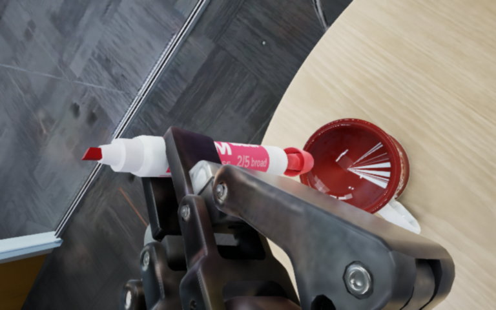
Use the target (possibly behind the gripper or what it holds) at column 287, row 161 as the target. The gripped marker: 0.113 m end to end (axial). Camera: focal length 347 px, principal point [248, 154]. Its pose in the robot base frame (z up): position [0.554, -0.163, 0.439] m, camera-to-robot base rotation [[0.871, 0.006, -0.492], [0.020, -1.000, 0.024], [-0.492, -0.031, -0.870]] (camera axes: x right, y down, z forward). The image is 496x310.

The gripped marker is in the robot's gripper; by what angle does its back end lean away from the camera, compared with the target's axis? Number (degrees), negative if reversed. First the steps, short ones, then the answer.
If it were straight, the gripped marker would be seen about 25° from end-on
It's seen about 37° from end-on
Its back end leans 37 - 25 = 12° farther from the camera, so its leading end points closer to the camera
=> +12
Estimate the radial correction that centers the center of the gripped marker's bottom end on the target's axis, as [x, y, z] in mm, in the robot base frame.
[3.4, 0.3, 0.0]
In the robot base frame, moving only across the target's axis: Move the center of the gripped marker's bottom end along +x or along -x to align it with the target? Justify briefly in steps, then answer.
Move down in the image ≈ -0.4 mm, along [-0.01, -1.00, 0.00]
Move farther from the camera ≈ -3.4 mm, along [-1.00, 0.01, 0.00]
x: -0.4 × -0.01 + -3.4 × -1.0 = 3.4 mm
=> +x
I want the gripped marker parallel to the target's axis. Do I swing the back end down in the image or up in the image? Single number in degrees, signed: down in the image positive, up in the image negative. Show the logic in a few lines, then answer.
Leading end at [275, 161]
50 mm back along its center line: [213, 159]
If it were straight, that would be at [230, 160]
The difference has a component of 0.8 px up in the image
At about 2.09 px/mm, that's 0.8 / 2.09 = 0.4 mm
Its back end leans asin(0.4 / 50) = 0° that way
=> 0
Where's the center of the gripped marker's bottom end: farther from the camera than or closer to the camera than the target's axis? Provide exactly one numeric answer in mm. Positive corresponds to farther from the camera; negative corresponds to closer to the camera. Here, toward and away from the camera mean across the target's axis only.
+3.4
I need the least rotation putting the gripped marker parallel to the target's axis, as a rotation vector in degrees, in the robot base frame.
[1, 12, 0]
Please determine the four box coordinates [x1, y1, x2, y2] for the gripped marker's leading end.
[263, 146, 288, 177]
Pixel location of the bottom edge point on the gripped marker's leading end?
[275, 177]
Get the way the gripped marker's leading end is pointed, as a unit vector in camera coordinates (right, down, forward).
[0.66, 0.04, 0.75]
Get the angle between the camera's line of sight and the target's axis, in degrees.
23°
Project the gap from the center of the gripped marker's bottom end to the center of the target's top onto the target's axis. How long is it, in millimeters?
10.1 mm
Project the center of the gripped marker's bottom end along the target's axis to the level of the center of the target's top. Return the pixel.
[282, 162]
